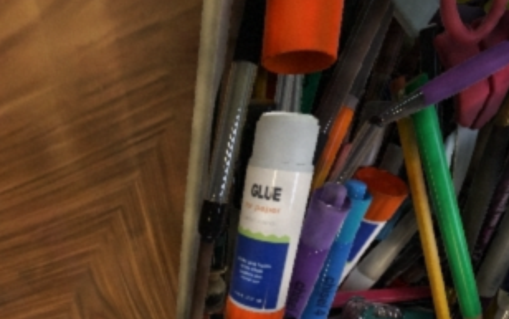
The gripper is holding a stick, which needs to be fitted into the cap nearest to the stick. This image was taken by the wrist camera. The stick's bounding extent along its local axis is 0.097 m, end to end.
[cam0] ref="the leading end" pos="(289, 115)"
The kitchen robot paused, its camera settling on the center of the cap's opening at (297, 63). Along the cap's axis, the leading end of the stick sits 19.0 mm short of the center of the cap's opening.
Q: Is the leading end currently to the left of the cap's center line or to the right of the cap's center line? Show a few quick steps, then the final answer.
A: Leading end at (289, 115), cap at (297, 63)
Gap along the axis ≈ 19.0 mm
Pushed straight in, it lands at (293, 61)
Its miss has a component of 4.3 px to the left
Scale that way ≈ 2.72 px/mm
Offset = 4.3 / 2.72 = 1.6 mm
=> Left
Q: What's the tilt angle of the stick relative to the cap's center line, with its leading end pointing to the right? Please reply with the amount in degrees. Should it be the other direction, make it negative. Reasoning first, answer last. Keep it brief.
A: Leading end at (289, 115)
50 mm back along its center line: (269, 239)
If it were straight, that would be at (278, 242)
The difference has a component of 9.8 px to the left
At about 2.35 px/mm, that's 9.8 / 2.35 = 4.2 mm
Its back end leans asin(4.2 / 50) = 5° that way, so its leading end points to the right
=> 5
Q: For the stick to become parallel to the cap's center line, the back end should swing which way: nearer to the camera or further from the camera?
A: Nearer
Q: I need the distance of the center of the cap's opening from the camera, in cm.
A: 15.1 cm
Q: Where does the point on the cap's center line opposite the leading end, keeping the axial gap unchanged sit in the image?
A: (293, 116)
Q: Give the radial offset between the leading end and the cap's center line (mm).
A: 3.0 mm
